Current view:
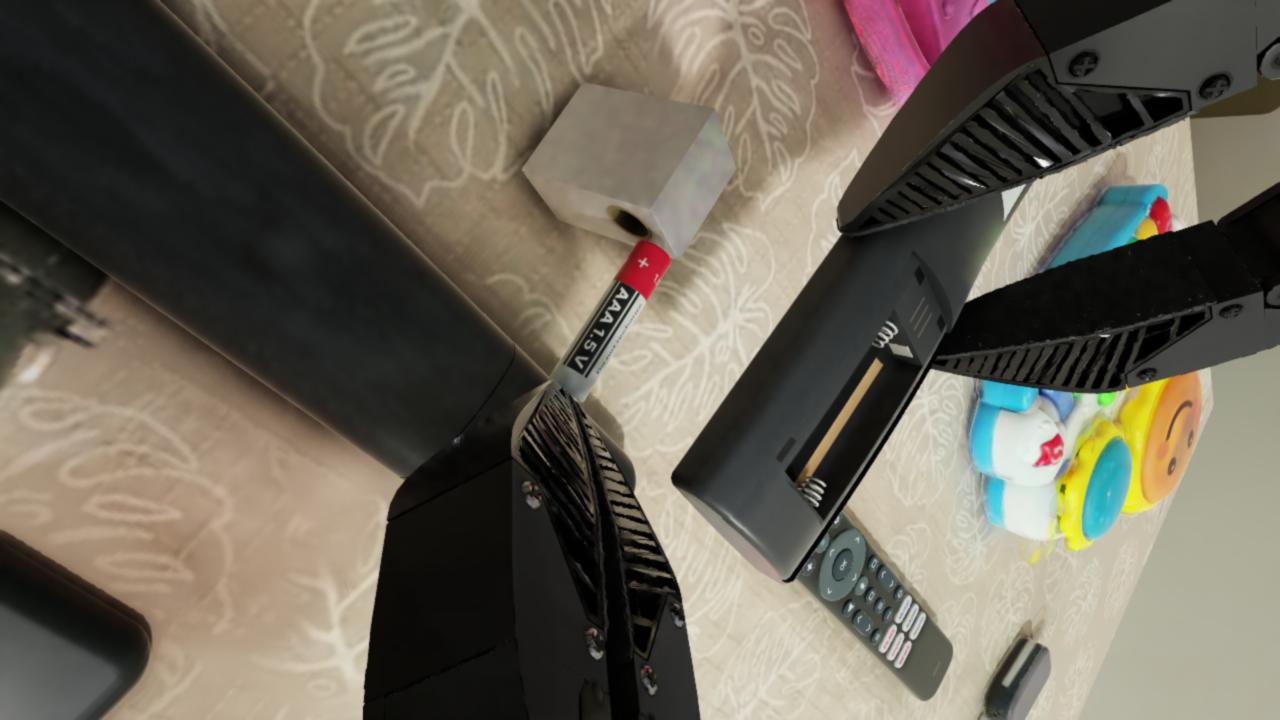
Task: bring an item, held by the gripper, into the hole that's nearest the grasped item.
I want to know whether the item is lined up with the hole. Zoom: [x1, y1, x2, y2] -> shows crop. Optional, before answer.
[560, 130, 770, 340]
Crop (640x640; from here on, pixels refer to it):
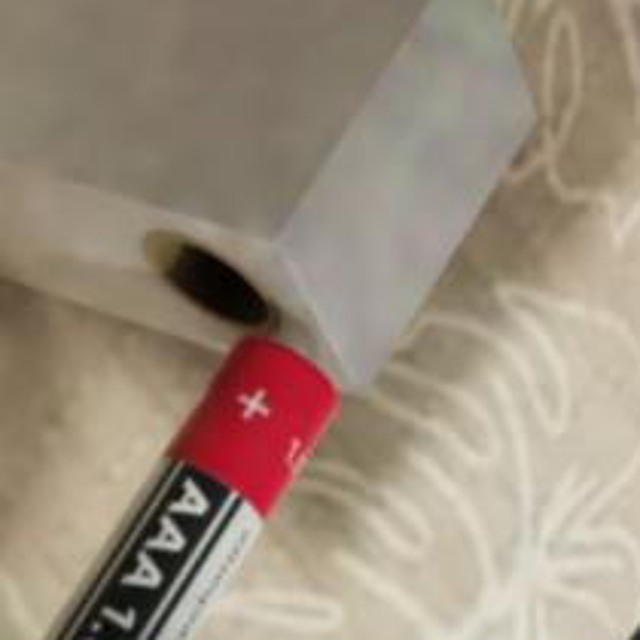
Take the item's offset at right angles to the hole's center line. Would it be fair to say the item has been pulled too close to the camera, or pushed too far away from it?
pulled
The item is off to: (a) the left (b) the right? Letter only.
b
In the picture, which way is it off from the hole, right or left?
right
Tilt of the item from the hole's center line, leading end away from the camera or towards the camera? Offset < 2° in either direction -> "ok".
ok
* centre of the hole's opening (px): [211, 283]
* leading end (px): [295, 359]
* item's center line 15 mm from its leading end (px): [203, 503]
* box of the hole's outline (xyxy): [154, 240, 268, 325]
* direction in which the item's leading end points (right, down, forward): [0.51, -0.83, 0.22]
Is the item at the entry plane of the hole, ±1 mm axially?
no
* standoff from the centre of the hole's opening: 3 mm
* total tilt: 0°
